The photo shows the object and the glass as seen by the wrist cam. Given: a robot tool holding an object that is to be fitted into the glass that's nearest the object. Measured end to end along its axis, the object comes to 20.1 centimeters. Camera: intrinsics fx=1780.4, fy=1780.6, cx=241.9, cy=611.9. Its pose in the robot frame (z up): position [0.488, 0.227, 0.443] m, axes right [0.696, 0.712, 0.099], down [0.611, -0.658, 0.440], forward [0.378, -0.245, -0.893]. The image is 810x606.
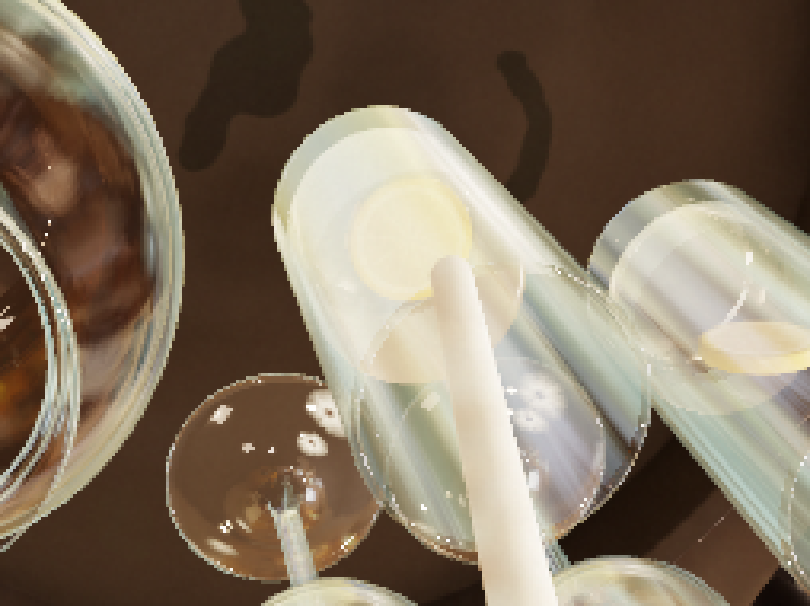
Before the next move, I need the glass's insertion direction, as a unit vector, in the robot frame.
[0.00, 0.00, -1.00]
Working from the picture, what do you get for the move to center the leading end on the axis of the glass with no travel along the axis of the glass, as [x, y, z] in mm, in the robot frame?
[28.7, -11.1, 0.0]
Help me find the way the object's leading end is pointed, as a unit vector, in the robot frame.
[0.10, 0.10, -0.99]
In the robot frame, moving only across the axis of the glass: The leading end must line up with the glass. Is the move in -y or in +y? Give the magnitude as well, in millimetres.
-y, 11.1 mm
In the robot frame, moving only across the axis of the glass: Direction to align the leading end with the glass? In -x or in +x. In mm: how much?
+x, 28.7 mm
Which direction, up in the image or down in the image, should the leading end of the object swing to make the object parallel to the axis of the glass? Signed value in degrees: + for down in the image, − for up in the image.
0
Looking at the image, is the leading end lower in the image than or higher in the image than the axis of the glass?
higher
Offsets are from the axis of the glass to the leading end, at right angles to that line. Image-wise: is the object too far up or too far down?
Too far up
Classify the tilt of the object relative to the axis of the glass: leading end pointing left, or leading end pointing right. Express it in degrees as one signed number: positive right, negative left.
8
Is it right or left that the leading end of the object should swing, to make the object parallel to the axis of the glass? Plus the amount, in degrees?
left, 8°
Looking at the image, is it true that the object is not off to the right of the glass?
Yes
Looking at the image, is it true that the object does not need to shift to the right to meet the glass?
No
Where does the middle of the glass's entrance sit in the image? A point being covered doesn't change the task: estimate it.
[501, 412]
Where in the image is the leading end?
[450, 276]
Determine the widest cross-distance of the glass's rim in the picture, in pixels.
292 px
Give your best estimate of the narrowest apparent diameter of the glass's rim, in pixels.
259 px
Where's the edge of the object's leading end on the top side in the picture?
[451, 255]
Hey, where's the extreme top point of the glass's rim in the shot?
[510, 271]
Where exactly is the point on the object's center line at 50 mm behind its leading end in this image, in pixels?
[469, 361]
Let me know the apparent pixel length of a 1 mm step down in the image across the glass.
4.9
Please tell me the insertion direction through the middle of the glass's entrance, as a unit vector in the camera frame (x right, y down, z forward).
[-0.10, -0.44, 0.89]
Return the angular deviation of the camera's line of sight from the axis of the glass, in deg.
24°
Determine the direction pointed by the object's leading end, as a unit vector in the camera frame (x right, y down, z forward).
[0.05, -0.44, 0.90]
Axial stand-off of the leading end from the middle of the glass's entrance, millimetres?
2.9 mm
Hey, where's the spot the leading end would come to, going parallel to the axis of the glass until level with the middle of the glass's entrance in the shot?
[447, 272]
